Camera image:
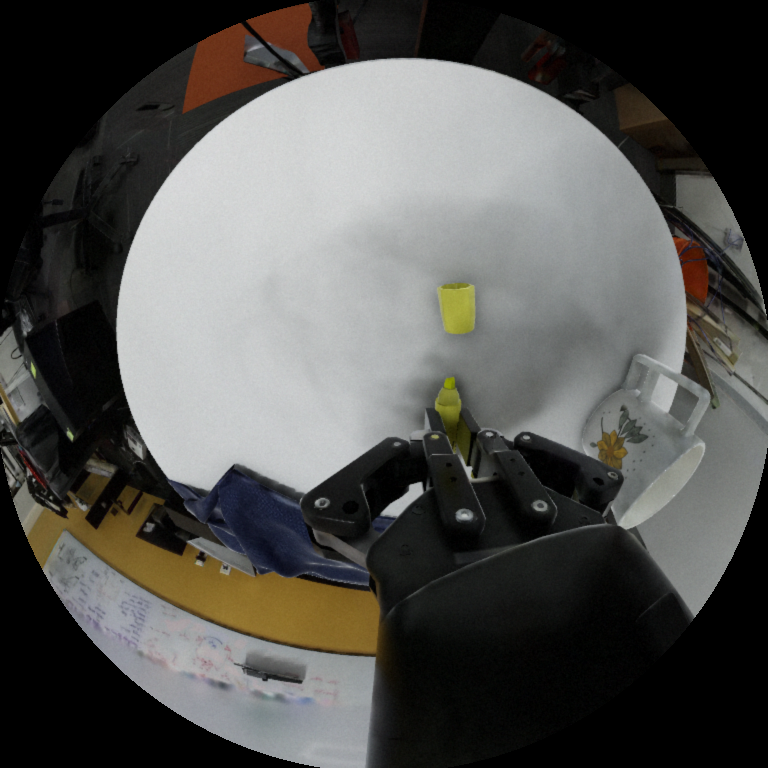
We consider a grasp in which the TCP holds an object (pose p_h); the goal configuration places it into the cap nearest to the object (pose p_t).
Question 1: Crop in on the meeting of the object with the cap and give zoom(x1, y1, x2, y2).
zoom(390, 300, 520, 430)
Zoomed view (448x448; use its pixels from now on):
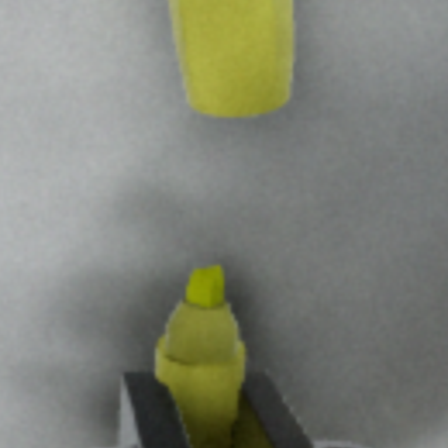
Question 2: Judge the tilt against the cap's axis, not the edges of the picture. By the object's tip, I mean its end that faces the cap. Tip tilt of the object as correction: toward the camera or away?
As correction, the tip should be tilted 10° toward the camera.
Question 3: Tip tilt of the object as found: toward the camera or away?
As found, the tip is tilted 10° away from the camera.
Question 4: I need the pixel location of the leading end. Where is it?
x=209, y=263
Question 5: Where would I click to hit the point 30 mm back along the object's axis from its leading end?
x=198, y=416
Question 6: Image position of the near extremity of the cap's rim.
x=241, y=115
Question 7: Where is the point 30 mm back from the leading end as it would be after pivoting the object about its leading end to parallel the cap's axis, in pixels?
x=217, y=401
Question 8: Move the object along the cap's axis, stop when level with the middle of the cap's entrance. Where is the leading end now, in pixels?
x=196, y=102
